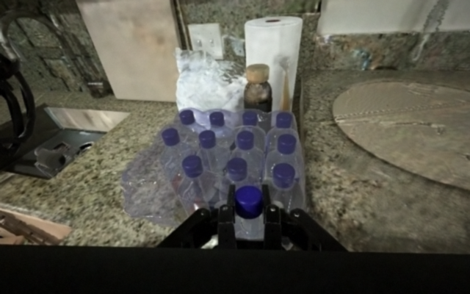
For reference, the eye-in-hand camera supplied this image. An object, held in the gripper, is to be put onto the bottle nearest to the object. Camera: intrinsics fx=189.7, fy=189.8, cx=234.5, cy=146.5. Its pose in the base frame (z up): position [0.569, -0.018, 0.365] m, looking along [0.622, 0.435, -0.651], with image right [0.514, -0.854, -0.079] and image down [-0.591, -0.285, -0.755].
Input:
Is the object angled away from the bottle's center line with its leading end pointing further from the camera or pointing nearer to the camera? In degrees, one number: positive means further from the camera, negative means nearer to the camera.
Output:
-15
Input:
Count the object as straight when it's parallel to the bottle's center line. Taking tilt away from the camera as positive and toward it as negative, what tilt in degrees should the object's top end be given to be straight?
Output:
-15°
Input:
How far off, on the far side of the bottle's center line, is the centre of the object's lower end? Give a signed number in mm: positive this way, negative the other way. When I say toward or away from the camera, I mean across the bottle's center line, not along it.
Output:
1.8
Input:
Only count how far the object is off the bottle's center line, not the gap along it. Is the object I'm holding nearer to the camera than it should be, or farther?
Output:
It's farther than it should be.
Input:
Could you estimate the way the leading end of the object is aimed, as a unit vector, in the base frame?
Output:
[-0.21, -0.13, -0.97]
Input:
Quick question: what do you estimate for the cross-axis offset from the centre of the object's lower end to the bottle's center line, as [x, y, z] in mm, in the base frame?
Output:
[-0.2, -3.3, 0.0]
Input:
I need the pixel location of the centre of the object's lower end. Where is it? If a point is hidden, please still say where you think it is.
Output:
(249, 208)
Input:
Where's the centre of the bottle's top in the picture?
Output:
(251, 214)
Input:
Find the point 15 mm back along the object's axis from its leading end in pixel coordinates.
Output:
(248, 197)
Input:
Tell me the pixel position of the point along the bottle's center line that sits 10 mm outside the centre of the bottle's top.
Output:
(251, 209)
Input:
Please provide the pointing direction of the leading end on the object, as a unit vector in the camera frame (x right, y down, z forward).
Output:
[0.08, 0.90, 0.44]
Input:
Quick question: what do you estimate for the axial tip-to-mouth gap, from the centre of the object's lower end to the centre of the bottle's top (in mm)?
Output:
8.1
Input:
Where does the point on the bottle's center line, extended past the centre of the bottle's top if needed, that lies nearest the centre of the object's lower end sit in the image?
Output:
(251, 210)
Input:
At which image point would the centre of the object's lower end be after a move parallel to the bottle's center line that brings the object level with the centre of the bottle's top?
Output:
(249, 212)
